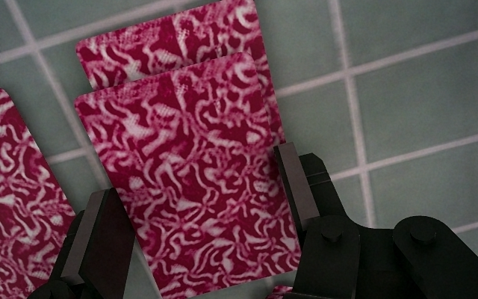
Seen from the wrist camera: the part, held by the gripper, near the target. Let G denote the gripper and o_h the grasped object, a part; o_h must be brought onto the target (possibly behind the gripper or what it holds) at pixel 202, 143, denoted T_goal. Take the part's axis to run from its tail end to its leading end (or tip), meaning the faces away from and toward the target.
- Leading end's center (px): (201, 189)
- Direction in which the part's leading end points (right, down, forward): [-0.05, -0.42, 0.91]
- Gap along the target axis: 6.0 mm
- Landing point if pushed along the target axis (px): (201, 181)
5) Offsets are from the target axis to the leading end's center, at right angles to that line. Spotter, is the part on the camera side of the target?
No
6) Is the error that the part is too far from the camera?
Yes
